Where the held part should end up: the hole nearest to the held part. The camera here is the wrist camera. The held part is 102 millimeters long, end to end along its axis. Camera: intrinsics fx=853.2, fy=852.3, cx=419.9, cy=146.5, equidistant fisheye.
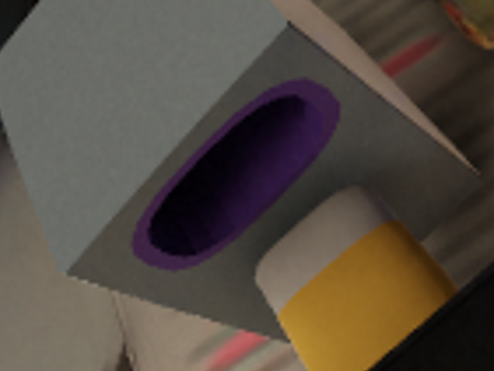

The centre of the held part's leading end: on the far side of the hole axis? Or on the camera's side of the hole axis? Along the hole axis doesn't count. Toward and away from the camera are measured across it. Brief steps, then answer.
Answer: Leading end at (310, 228), hole at (236, 179)
Gap along the axis ≈ 1.4 mm
Pushed straight in, it lands at (306, 222)
Its miss has a component of 75.2 px away from the camera
Scale that way ≈ 3.85 px/mm
Offset = 75.2 / 3.85 = 19.5 mm
Final answer: Far side
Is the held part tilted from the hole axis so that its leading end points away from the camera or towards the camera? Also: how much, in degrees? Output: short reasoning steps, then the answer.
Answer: If it were straight, the held part would be seen about 55° from end-on
It's seen about 66° from end-on
Its rear end leans 66 - 55 = 11° away from the camera, so its leading end points towards the camera
Final answer: Towards, 11 degrees
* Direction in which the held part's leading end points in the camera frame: [-0.57, -0.71, 0.40]
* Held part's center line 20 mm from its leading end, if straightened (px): (372, 313)
